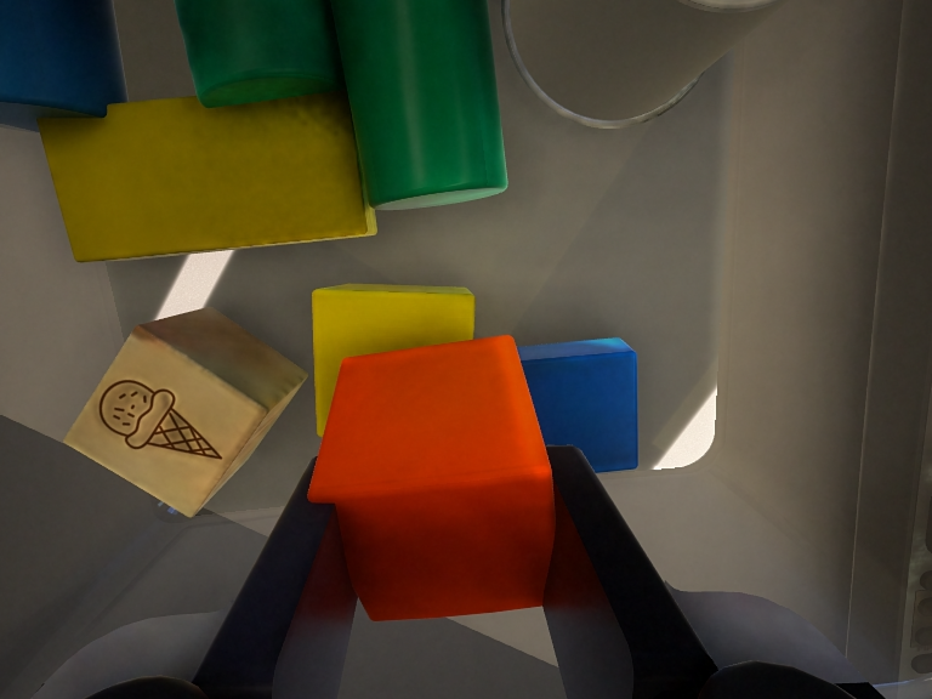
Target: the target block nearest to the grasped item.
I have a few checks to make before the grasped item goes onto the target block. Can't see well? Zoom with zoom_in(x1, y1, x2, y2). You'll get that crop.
zoom_in(200, 200, 640, 640)
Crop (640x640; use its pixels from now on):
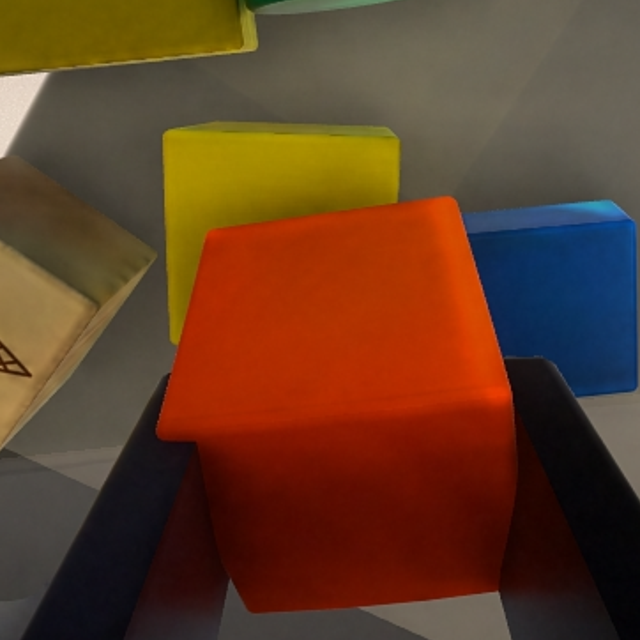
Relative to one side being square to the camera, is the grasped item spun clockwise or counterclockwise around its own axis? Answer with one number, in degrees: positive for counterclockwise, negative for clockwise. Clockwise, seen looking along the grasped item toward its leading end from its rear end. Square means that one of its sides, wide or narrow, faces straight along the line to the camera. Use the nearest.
11
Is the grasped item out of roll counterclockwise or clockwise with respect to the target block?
counterclockwise
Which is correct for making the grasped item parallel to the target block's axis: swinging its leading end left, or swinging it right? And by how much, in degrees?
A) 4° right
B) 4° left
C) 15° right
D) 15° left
A
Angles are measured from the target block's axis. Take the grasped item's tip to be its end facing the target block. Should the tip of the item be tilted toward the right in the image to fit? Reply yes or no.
yes
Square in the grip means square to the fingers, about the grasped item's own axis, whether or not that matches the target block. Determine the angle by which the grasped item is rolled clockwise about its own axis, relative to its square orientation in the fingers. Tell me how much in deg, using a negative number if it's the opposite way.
-10
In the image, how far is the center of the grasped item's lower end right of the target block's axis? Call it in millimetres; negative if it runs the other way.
11
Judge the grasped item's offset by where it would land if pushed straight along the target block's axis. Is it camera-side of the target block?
No.
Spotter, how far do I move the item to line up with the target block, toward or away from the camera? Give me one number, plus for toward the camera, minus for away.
+4 mm
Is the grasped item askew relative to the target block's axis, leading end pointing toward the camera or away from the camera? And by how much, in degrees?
toward, 21°
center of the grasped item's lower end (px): (352, 309)
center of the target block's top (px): (280, 246)
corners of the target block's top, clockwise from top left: (159, 129), (401, 138), (391, 355), (165, 349)
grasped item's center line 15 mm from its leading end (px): (351, 403)
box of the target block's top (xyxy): [159, 129, 401, 355]
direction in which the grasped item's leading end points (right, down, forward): [-0.03, -0.55, 0.83]
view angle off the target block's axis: 16°
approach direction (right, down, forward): [-0.04, -0.21, 0.98]
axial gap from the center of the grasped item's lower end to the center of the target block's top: 7 mm
